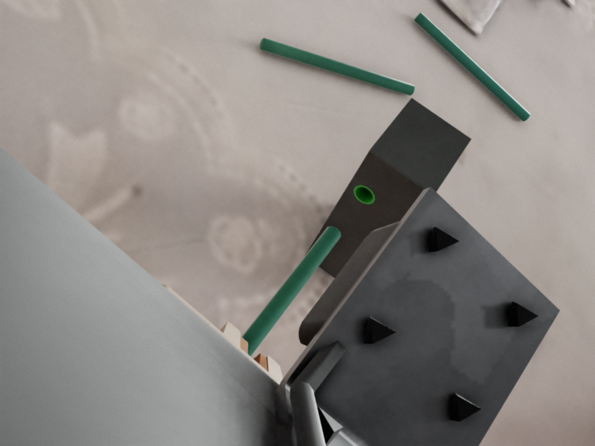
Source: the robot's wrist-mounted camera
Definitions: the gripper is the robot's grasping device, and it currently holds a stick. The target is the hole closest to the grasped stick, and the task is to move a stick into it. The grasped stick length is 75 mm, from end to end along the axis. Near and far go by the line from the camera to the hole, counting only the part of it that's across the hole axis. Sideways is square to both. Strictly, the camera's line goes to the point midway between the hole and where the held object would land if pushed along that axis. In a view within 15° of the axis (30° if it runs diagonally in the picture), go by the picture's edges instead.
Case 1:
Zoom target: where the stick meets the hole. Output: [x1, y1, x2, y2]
[260, 160, 420, 320]
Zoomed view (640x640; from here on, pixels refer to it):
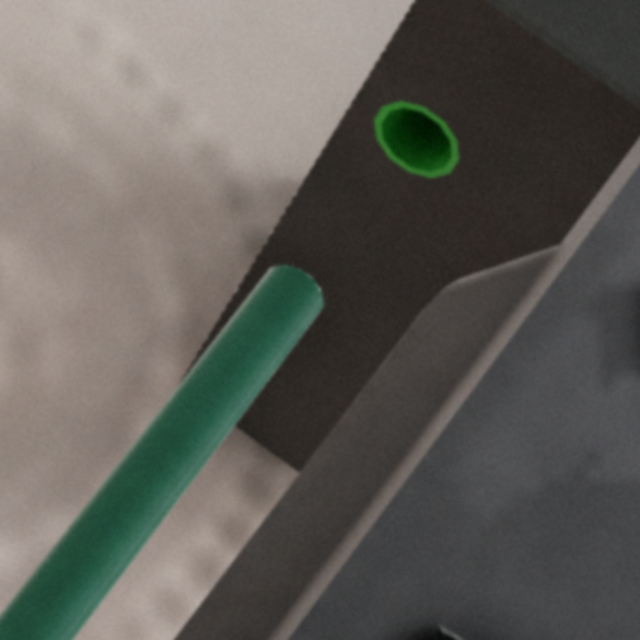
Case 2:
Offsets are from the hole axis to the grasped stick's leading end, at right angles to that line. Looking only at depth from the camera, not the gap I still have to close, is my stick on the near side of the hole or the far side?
It's on the far side.
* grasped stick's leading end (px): (297, 287)
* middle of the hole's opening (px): (416, 139)
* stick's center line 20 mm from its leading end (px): (160, 466)
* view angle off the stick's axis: 53°
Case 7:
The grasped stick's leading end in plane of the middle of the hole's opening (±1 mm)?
no
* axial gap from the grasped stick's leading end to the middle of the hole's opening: 1.69 cm
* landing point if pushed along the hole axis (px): (399, 152)
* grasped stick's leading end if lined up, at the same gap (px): (313, 275)
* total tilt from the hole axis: 1°
